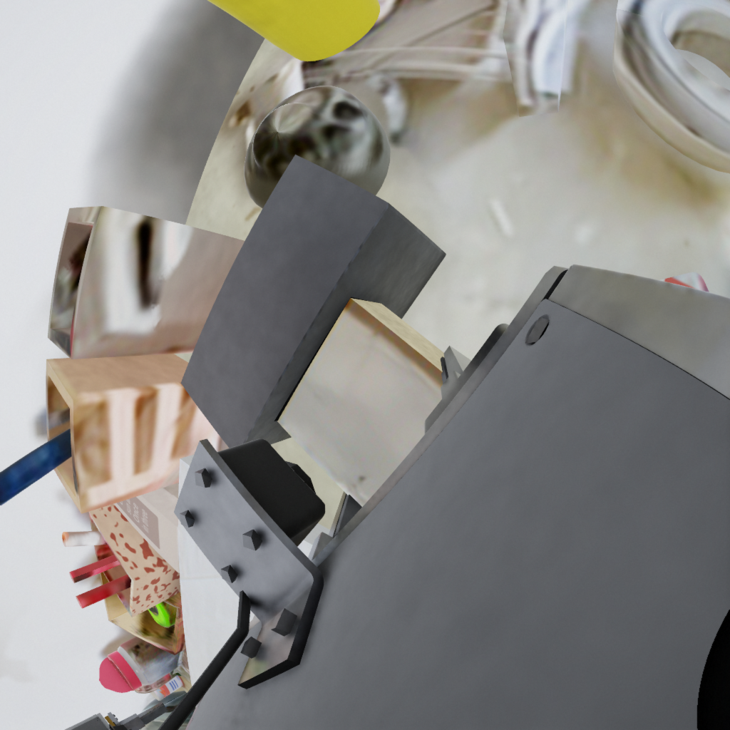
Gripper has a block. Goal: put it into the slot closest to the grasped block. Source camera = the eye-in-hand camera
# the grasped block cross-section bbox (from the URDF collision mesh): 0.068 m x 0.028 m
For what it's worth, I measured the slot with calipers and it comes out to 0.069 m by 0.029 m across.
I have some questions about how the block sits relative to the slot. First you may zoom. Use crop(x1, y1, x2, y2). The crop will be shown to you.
crop(150, 220, 440, 510)
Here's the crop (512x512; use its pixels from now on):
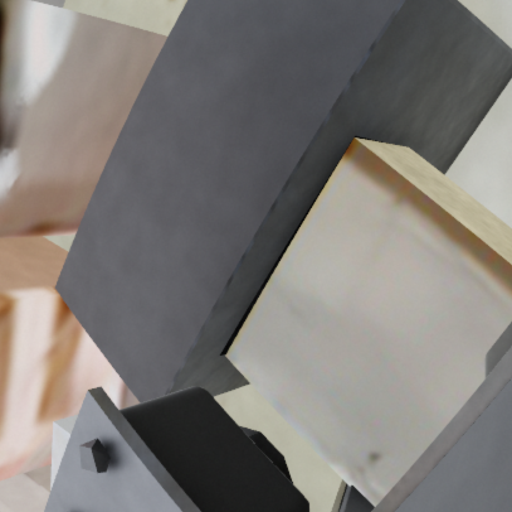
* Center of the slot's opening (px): (312, 251)
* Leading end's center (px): (315, 252)
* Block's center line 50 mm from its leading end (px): (458, 382)

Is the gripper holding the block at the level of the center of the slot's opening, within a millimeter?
Yes
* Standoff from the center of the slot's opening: 0.9 mm
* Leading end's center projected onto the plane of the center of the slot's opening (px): (313, 249)

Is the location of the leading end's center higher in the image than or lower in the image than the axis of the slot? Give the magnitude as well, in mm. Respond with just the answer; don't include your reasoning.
Higher, 0.4 mm

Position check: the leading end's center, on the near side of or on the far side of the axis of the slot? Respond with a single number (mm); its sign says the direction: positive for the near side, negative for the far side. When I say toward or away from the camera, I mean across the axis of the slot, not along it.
0.6

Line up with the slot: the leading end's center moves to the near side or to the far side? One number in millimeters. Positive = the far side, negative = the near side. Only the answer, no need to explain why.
0.6

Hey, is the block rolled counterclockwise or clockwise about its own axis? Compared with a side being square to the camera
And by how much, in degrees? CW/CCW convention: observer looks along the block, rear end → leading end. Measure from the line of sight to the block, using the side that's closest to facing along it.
Counterclockwise, 25 deg

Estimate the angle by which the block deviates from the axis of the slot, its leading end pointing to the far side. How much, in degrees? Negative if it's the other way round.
1

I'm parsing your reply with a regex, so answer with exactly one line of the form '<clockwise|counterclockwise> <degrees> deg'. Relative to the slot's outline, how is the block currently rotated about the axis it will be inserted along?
counterclockwise 2 deg

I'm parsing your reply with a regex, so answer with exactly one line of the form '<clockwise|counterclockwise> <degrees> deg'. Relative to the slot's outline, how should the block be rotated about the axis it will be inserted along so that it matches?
clockwise 2 deg
